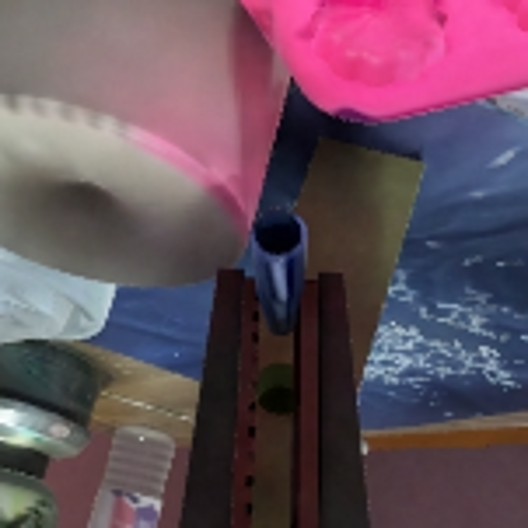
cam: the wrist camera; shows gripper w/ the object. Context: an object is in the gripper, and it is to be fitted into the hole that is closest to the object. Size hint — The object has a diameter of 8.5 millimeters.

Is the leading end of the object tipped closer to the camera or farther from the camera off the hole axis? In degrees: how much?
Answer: farther, 2°
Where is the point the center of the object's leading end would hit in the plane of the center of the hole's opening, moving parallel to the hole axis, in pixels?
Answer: [279, 370]
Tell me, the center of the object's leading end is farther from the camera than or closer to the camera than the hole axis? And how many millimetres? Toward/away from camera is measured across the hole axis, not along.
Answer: farther, 4.4 mm
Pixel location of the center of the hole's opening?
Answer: [280, 388]
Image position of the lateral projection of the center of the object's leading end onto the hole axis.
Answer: [283, 344]
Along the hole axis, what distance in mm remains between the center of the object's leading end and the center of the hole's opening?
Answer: Hard to tell at this size: about 26 to 44 mm. A closer look would help.
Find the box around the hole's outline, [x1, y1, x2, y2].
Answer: [253, 362, 308, 415]
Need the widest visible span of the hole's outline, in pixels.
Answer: 55 px
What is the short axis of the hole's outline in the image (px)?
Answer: 52 px
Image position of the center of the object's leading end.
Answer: [281, 323]
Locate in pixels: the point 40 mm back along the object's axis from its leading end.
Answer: [278, 233]
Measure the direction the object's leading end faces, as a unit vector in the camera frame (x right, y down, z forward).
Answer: [0.09, 0.33, 0.94]
